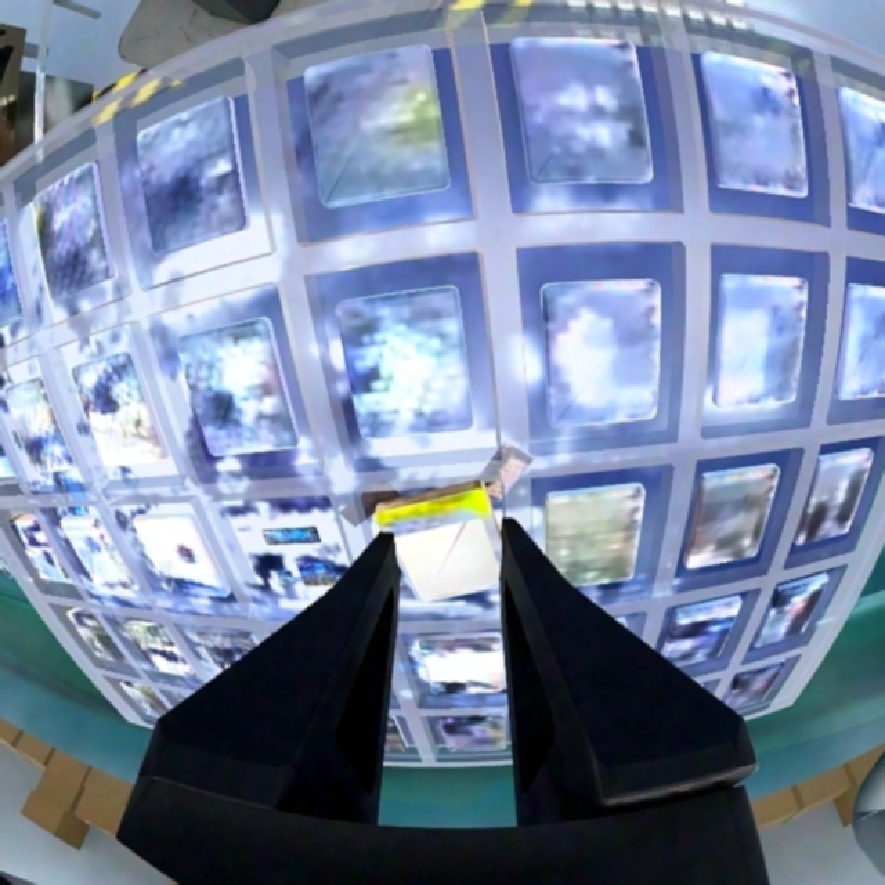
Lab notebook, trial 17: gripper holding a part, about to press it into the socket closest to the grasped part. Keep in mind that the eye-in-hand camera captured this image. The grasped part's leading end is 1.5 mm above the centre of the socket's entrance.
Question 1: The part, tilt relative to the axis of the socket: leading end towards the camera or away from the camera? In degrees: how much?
3 deg towards
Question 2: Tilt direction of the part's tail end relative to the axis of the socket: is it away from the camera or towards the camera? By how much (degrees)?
3 deg away
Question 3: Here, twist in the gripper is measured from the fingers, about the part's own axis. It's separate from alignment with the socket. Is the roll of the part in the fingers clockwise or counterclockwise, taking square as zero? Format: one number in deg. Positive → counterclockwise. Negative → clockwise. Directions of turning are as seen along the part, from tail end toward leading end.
17
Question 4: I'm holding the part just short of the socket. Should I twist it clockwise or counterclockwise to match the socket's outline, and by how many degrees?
Clockwise, 11 degrees.
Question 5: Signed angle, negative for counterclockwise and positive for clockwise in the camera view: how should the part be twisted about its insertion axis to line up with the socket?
11°
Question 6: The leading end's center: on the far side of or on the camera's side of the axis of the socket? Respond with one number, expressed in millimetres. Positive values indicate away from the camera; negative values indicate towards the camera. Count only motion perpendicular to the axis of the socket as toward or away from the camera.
-8.7
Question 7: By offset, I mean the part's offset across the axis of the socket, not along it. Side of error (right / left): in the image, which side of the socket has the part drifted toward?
Right
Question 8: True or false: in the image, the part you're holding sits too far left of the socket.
False
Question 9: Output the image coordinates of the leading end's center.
[448, 540]
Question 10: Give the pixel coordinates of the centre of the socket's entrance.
[439, 561]
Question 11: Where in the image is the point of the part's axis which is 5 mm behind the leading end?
[447, 553]
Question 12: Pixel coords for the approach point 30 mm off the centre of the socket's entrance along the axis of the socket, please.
[431, 652]
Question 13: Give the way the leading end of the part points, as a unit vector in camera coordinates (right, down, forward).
[0.03, -0.50, 0.87]
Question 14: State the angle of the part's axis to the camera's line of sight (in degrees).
42
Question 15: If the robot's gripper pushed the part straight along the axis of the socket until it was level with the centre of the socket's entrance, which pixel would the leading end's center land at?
[448, 536]
